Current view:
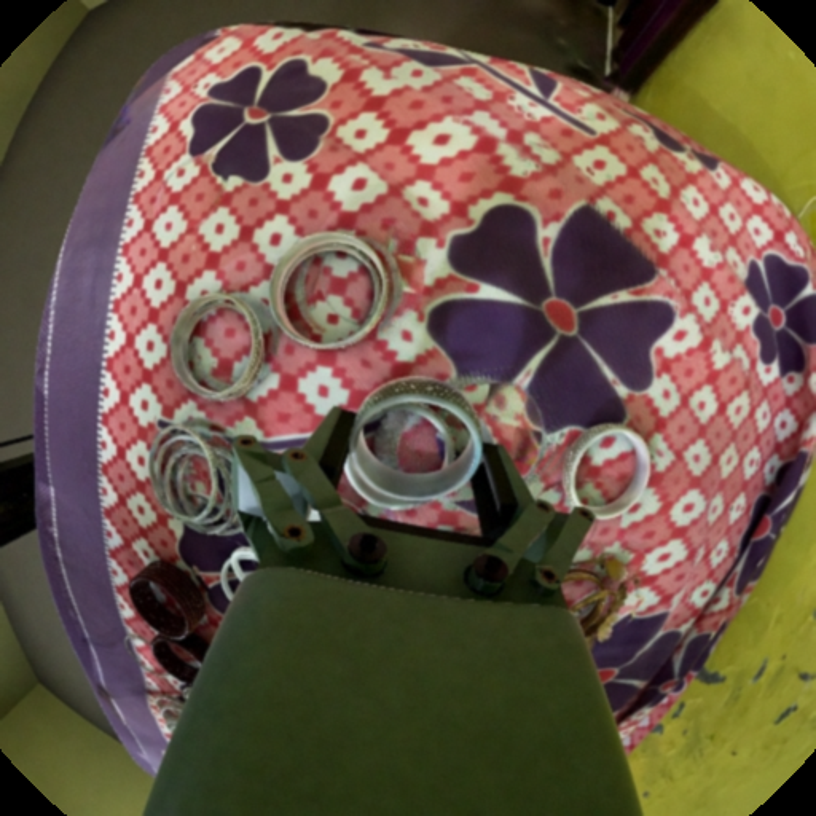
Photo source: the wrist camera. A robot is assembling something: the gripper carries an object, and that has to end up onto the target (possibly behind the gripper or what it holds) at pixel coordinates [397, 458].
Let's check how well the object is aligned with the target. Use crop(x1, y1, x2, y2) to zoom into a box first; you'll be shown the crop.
crop(270, 290, 560, 580)
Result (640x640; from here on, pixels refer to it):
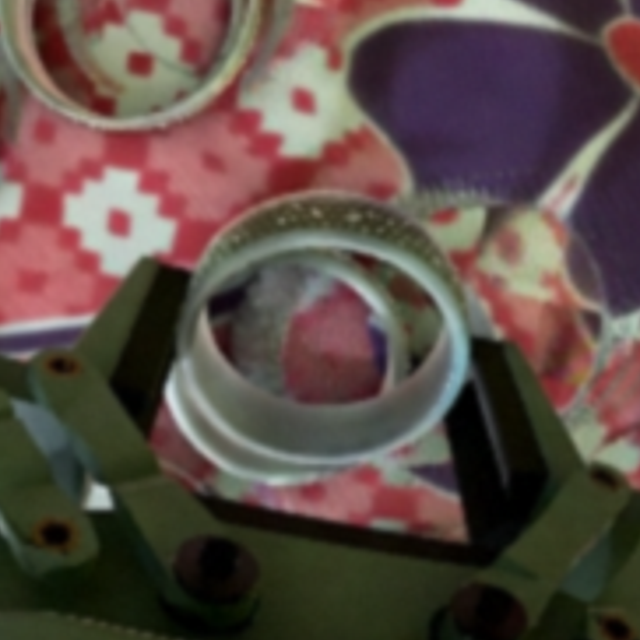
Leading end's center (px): (324, 312)
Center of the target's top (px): (283, 372)
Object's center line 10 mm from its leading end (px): (323, 337)
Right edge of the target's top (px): (408, 372)
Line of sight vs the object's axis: 34°
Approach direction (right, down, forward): [0.02, -0.13, 0.99]
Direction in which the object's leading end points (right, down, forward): [0.05, -0.51, 0.86]

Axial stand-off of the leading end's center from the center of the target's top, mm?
Unclear at this size: roughly 1 to 23 mm. A closer look would settle it.
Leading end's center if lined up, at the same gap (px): (280, 387)
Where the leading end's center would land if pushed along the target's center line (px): (324, 301)

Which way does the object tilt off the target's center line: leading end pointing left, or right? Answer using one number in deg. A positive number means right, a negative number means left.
2

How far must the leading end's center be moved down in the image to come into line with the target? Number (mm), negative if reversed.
19

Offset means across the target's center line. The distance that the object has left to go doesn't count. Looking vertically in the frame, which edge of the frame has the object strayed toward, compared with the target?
The top edge

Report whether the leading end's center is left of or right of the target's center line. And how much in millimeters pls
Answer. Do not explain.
11 mm right

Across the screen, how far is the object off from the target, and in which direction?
11 mm to the right

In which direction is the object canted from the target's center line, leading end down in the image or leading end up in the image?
Up

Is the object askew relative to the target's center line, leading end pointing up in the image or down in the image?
Up
